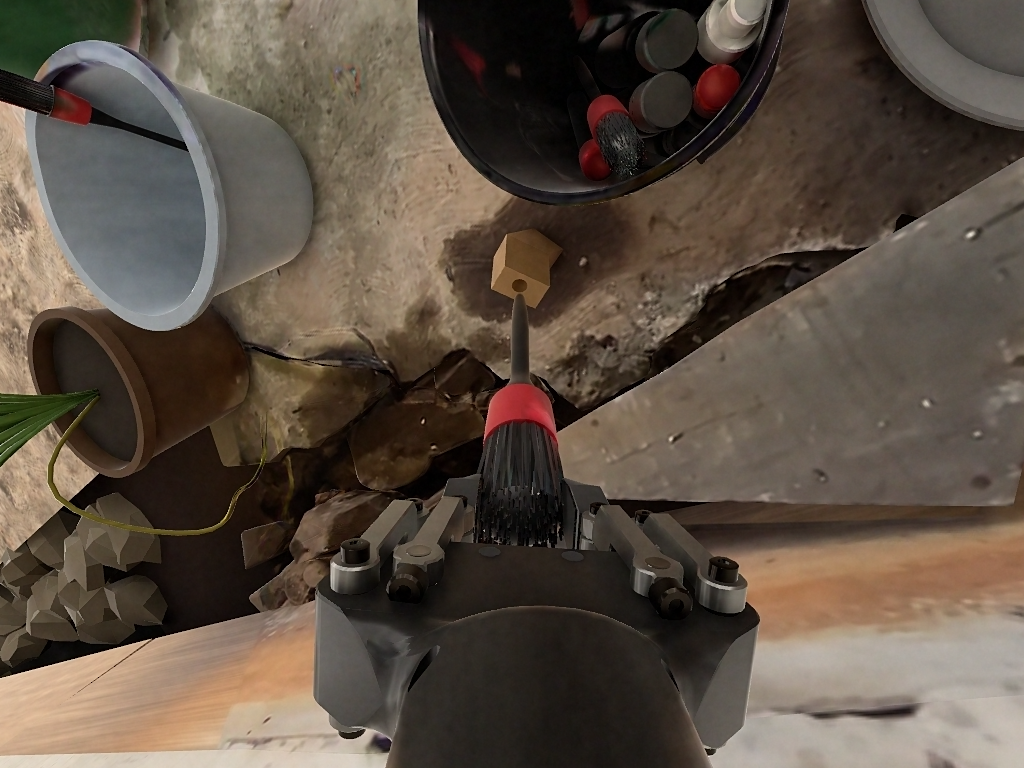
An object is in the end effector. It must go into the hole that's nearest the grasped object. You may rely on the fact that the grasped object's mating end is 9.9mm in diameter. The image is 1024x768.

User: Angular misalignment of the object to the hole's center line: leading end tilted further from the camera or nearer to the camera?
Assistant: further
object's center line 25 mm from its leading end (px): (519, 310)
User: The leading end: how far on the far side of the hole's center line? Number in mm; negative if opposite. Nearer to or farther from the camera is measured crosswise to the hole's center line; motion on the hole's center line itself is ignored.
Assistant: -2.7
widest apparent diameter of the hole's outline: 16 px
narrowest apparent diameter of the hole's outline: 13 px
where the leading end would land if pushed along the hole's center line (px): (520, 282)
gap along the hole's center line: 17.1 mm
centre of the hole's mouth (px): (519, 285)
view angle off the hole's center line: 33°
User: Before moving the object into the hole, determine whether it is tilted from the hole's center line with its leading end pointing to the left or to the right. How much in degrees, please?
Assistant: 1° left
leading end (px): (519, 296)
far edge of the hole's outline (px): (519, 292)
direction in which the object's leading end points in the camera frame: [0.01, -0.52, 0.86]
